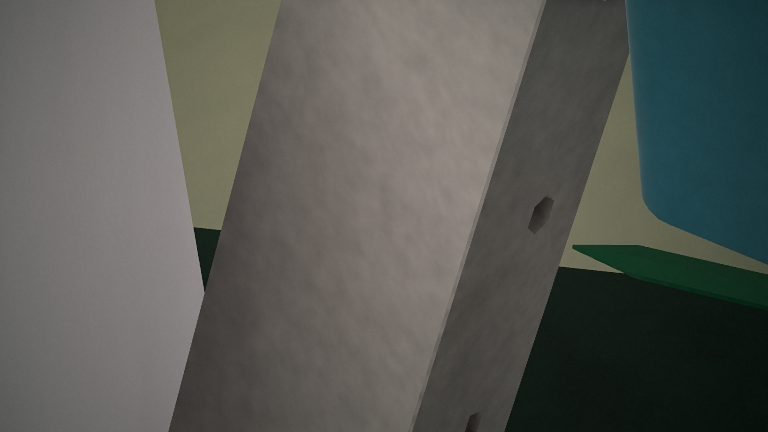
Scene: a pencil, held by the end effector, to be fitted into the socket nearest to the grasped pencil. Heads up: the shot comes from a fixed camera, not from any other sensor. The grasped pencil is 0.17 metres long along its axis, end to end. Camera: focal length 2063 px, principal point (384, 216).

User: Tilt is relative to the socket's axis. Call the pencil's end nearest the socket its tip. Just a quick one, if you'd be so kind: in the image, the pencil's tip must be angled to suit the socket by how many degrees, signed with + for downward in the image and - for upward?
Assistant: -11°
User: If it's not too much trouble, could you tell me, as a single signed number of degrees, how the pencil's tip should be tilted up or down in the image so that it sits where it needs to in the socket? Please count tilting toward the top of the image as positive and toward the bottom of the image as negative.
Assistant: +11°
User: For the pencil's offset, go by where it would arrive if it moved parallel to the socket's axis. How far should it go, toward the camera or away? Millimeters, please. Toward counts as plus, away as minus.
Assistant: +0.9 mm
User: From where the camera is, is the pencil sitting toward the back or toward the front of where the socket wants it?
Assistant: back
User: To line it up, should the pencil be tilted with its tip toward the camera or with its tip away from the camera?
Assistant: Tilt it 16° with its tip toward the camera.
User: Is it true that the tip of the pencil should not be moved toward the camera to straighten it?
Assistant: No
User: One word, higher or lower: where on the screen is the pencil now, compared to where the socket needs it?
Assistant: lower
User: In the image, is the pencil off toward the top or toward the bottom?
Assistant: Bottom
